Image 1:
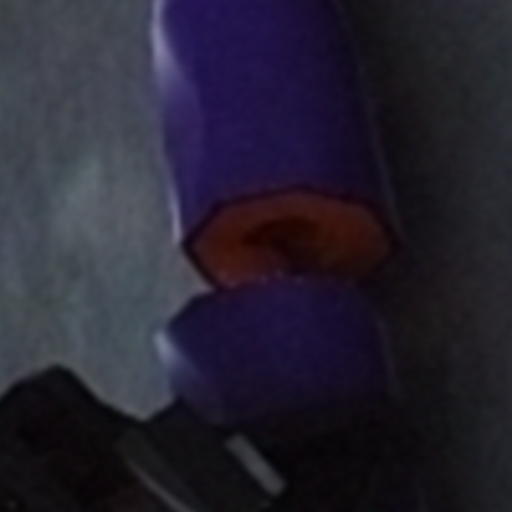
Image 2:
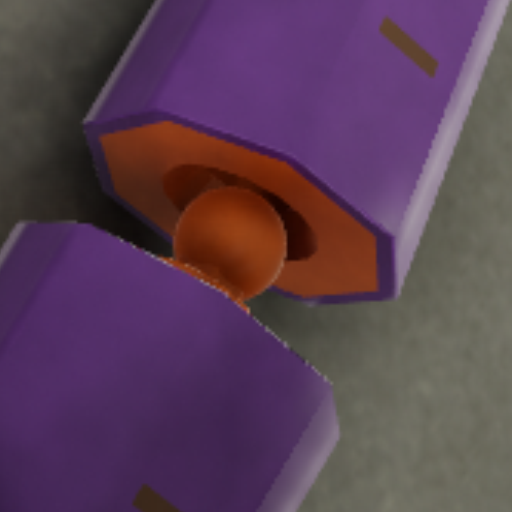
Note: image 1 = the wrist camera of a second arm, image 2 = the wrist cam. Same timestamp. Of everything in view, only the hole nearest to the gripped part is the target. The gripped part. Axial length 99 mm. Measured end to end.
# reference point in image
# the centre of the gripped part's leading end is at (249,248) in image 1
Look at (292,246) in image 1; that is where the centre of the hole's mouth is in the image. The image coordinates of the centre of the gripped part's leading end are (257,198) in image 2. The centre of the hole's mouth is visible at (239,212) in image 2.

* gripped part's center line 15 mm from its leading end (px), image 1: (270,327)
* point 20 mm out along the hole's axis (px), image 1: (312,346)
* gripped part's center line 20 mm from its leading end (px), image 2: (153,372)
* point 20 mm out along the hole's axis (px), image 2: (154,386)
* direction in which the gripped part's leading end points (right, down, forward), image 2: [0.51, -0.77, 0.40]
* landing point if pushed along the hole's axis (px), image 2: (260,193)
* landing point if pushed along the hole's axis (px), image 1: (249,245)

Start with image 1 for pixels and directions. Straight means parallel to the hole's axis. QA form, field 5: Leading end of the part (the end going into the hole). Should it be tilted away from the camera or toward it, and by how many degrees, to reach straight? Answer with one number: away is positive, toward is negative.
5°

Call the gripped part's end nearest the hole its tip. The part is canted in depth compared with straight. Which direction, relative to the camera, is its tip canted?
Toward the camera

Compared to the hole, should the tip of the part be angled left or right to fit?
Right.

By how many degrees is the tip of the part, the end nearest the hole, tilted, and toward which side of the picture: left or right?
3° to the left

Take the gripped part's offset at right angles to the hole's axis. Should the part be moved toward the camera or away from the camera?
away from the camera

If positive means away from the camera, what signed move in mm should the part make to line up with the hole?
+1.2 mm
